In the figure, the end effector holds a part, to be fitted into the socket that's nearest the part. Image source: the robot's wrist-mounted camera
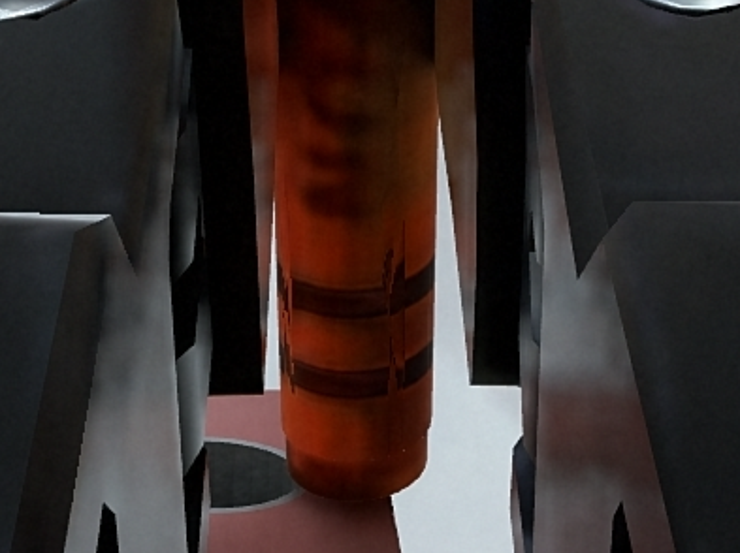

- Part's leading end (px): (356,466)
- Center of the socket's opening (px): (208,473)
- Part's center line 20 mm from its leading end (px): (354,228)
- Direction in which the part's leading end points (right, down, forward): [-0.01, 0.81, 0.58]
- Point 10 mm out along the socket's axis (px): (213,336)
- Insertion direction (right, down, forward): [-0.07, 0.95, 0.32]
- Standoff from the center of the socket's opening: 1.0 mm
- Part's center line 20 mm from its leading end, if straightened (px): (374,186)
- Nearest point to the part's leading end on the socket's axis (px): (209,459)
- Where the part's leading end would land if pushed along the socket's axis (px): (356,480)

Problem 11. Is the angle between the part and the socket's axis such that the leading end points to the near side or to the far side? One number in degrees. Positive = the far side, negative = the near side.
17

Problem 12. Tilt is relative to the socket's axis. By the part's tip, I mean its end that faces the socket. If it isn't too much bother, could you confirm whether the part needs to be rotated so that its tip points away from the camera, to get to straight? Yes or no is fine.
No

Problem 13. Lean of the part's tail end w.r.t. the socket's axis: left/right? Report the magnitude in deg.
4 degrees left

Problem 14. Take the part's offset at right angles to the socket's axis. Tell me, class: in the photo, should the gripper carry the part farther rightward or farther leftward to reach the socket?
It should carry it farther leftward.
